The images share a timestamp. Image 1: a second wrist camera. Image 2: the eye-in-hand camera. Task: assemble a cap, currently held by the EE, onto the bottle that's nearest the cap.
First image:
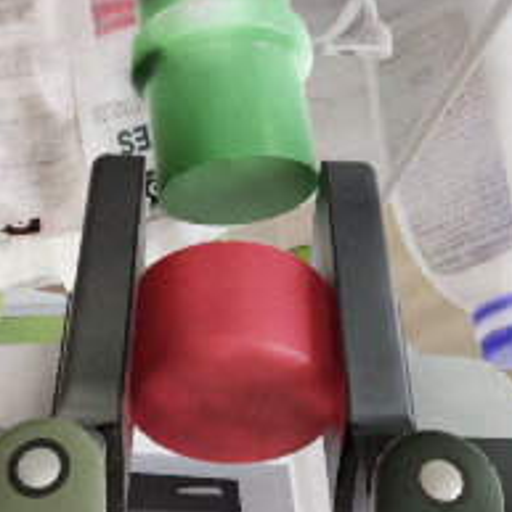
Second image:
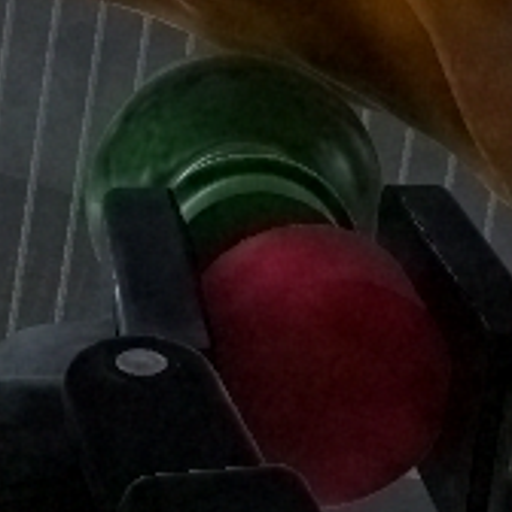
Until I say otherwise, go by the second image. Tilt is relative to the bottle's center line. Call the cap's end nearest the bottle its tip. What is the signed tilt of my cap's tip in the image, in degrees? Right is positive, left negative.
-9°
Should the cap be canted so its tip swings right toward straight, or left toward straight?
Right
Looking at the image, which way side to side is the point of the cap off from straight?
Left
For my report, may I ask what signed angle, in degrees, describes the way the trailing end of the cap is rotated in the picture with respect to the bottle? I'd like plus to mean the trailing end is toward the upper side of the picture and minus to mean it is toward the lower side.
-17°
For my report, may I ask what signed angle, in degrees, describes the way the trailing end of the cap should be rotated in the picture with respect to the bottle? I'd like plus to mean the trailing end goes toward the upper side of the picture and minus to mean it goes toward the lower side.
+17°
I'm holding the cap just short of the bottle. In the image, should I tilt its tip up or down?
Down
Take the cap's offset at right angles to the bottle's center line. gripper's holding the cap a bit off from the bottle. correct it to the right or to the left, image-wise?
to the left
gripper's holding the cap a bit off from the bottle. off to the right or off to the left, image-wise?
to the right
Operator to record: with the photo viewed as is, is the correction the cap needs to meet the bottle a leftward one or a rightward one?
Leftward
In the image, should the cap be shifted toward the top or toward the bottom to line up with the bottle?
Toward the top
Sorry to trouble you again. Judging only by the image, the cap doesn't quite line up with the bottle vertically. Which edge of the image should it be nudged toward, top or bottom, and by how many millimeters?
Top, 2.1 mm
